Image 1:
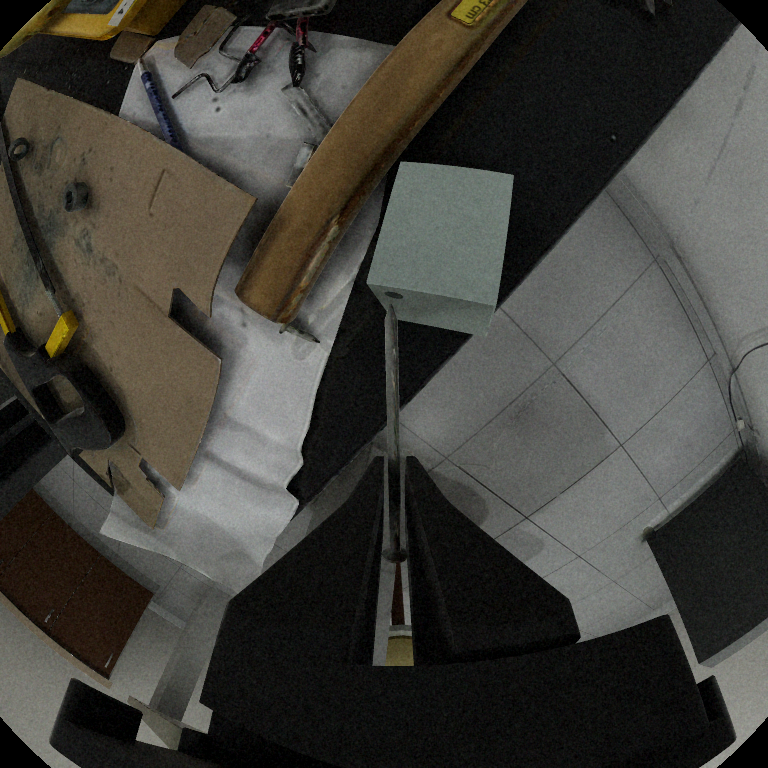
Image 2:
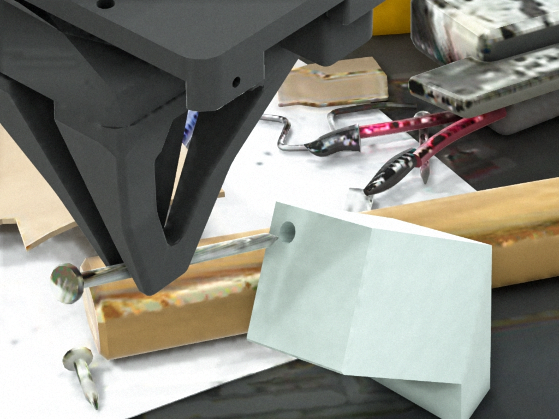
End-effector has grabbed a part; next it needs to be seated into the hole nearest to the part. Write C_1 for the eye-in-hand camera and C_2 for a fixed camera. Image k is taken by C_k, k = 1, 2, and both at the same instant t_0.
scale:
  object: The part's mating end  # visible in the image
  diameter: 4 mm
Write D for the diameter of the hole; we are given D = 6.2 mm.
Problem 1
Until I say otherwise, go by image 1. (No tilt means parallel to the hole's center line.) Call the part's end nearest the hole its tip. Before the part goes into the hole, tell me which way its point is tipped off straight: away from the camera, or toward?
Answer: Toward

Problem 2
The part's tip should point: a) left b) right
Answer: b

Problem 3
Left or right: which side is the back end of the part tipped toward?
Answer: Right

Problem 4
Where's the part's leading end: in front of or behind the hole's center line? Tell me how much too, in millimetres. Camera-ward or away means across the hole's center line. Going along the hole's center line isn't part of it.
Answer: Behind, 2.1 mm
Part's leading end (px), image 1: (390, 303)
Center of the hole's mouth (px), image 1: (393, 295)
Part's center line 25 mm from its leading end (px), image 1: (392, 383)
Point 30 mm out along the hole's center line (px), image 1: (371, 389)
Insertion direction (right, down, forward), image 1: [0.23, -0.97, 0.04]
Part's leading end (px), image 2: (277, 237)
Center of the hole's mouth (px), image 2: (287, 232)
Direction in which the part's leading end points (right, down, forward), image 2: [0.58, -0.11, 0.81]
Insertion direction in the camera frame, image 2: [0.71, 0.11, 0.69]
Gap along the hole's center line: 2.4 mm
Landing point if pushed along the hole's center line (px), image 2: (283, 238)
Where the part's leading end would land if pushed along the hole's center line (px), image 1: (392, 296)
